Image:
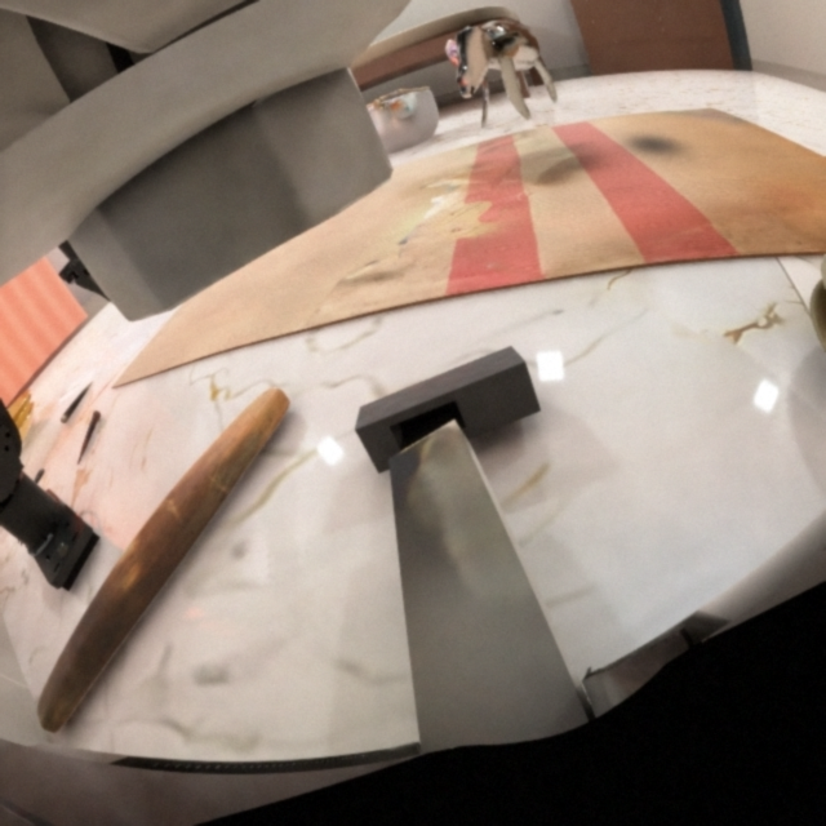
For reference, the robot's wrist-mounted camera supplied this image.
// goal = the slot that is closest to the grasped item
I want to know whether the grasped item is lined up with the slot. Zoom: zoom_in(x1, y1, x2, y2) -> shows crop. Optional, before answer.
zoom_in(270, 360, 620, 710)
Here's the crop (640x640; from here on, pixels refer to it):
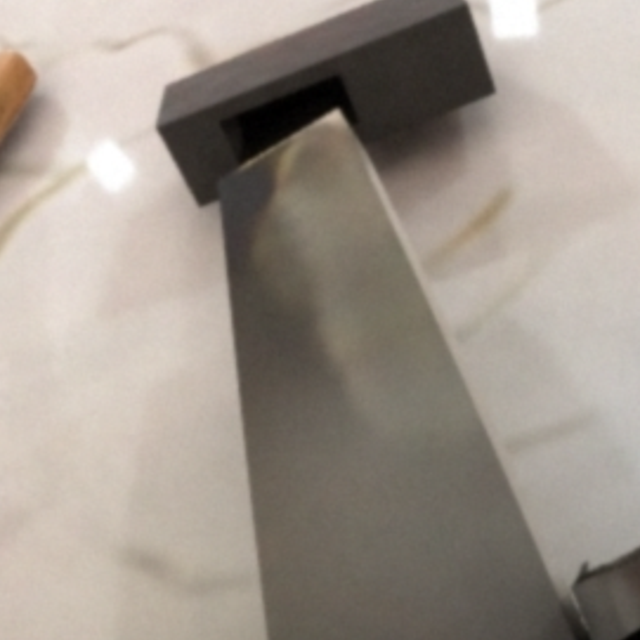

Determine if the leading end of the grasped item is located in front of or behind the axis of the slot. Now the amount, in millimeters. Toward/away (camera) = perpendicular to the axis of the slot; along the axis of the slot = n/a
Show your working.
Leading end at (292, 166), slot at (289, 122)
Gap along the axis ≈ 23.9 mm
Pushed straight in, it lands at (287, 123)
Its miss has a component of 0.9 px away from the viewer
Scale that way ≈ 3.32 px/mm
Offset = 0.9 / 3.32 = 0.3 mm
So: 0.3 mm behind

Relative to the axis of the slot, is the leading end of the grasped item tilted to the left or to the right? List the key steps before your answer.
Leading end at (292, 166)
50 mm back along its center line: (327, 289)
If it were straight, that would be at (305, 295)
The difference has a component of 22.0 px to the right
At about 5.37 px/mm, that's 22.0 / 5.37 = 4.1 mm
Its back end leans asin(4.1 / 50) = 5° that way, so its leading end points to the left
So: Left

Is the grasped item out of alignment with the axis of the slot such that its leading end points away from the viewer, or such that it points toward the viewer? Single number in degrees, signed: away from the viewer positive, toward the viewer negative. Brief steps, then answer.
If it were straight, the grasped item would be seen about 29° from end-on
It's seen about 29° from end-on
Its back end leans 29 - 29 = 0°
So: 0

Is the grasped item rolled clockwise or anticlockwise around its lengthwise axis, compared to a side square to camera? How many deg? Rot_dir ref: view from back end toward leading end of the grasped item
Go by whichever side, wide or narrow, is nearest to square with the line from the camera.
17° anticlockwise

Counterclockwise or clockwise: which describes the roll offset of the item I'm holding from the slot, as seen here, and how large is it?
Counterclockwise, 9°.
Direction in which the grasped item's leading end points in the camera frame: [-0.10, -0.38, 0.92]
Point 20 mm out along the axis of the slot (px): (293, 157)
